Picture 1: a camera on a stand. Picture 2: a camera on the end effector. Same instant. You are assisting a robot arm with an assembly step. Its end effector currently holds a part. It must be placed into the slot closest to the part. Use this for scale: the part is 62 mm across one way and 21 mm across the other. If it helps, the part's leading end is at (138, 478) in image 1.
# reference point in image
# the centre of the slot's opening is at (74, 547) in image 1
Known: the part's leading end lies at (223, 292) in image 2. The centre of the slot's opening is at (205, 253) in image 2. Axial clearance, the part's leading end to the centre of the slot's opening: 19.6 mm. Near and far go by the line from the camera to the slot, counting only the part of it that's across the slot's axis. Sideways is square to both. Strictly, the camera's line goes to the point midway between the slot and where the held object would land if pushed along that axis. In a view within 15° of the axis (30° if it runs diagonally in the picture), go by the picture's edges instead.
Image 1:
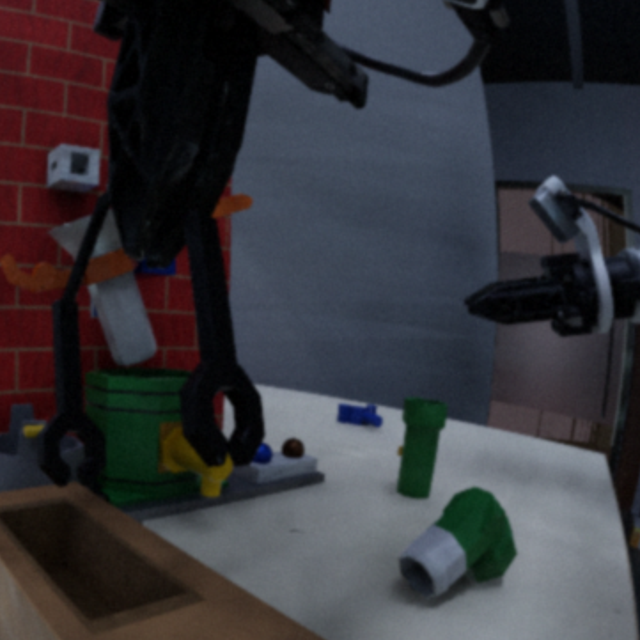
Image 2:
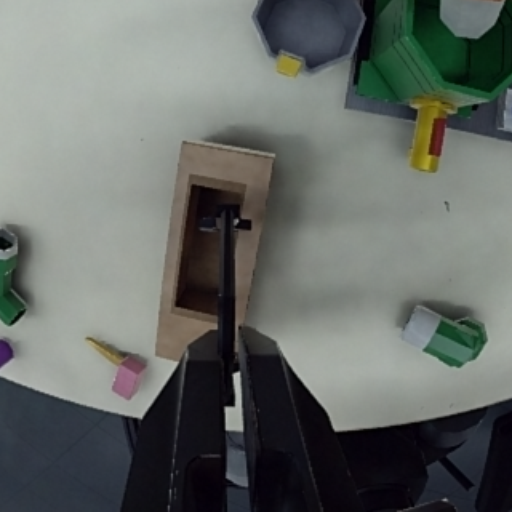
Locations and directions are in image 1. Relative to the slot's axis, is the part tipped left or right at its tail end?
Left
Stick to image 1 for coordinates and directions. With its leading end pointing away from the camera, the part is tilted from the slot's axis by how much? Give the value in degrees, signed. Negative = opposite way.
-20
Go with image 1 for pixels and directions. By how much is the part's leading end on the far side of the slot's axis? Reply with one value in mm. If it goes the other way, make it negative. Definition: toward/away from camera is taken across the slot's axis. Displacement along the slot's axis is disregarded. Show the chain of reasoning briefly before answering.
Image 1: leading end at (138, 478), slot at (74, 547)
Image 2: leading end at (223, 292), slot at (205, 253)
Let g be the gap along the axis, d the offset away from image 1's camera, and s the offset to the right in image 1
s ≈ 15.5 mm
In image 1 it looks 16.4 mm out along the axis: 0.91 g + 0.42 d - 0.03 s = 16.4
In image 2 it looks 10.7 mm out along the axis: 0.36 g - 0.93 d + 0.11 s = 10.7
Solving: g = 19.5 mm, d = -2.1 mm
Answer: -2.1
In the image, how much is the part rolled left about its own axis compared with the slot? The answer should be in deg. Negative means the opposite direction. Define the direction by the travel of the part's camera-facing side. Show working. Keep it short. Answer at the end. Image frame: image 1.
Across its leading end, its midline runs from (118, 478) to (156, 477)
Matched to the slot, that would run from (117, 479) to (158, 477)
So it's rolled about 8° right
Answer: -8
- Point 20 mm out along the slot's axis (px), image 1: (74, 472)
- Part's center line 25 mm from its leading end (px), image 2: (223, 298)
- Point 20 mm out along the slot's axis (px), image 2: (197, 267)
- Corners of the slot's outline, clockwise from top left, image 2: (191, 183), (241, 193), (220, 316), (174, 306)
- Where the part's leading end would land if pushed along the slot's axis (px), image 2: (229, 276)
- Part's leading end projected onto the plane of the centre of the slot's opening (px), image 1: (135, 551)
